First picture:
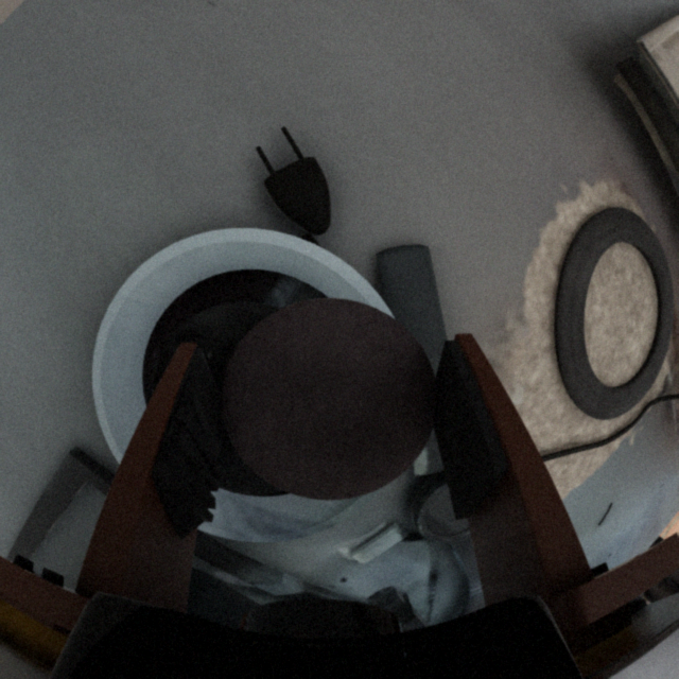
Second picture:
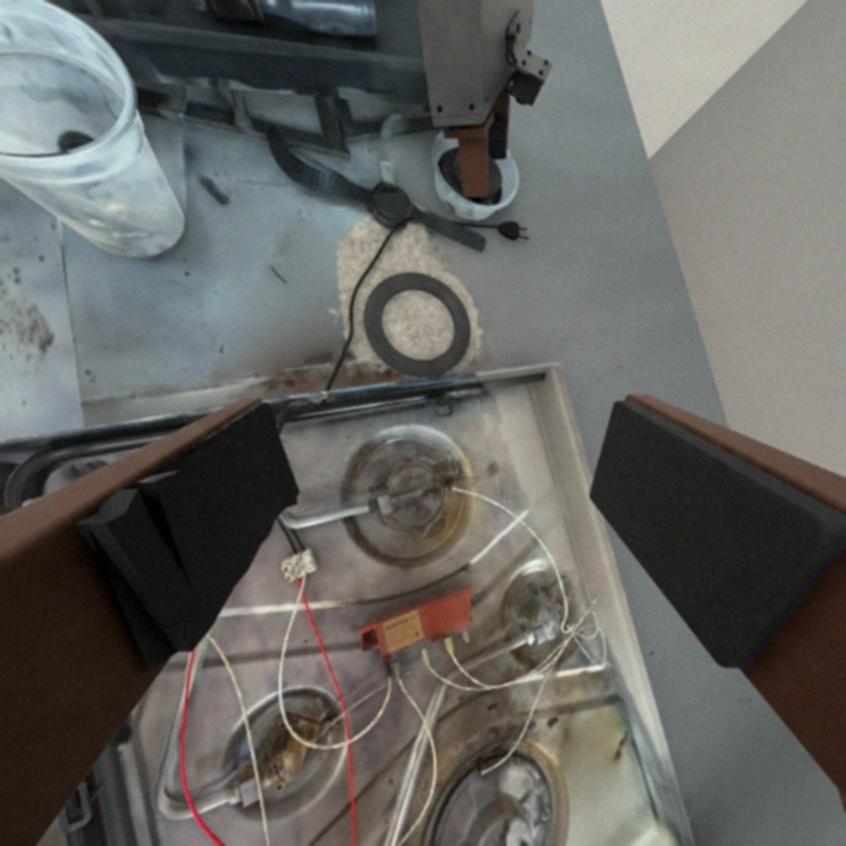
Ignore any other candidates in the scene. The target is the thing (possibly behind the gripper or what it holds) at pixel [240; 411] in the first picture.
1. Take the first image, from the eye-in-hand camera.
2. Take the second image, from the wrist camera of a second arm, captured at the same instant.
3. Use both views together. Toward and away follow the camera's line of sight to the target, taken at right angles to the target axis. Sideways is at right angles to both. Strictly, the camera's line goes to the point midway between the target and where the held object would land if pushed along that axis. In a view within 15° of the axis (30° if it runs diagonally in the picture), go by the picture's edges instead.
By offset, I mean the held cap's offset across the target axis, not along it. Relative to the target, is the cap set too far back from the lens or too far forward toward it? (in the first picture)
Too far forward toward the lens, 12.5 mm.

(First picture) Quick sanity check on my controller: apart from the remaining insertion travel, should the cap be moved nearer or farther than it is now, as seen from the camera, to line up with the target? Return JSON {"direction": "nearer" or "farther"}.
{"direction": "farther"}

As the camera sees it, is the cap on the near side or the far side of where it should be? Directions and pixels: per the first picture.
the near side

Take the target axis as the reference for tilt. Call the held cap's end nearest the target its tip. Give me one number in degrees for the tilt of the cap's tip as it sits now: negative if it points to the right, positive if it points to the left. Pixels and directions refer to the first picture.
-4°

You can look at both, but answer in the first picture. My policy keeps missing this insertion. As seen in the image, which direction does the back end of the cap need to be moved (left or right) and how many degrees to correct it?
Right, 4 degrees

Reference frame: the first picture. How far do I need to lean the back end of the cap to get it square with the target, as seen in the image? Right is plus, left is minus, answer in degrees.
4°

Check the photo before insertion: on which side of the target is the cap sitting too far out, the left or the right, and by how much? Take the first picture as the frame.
The right, 25.2 mm
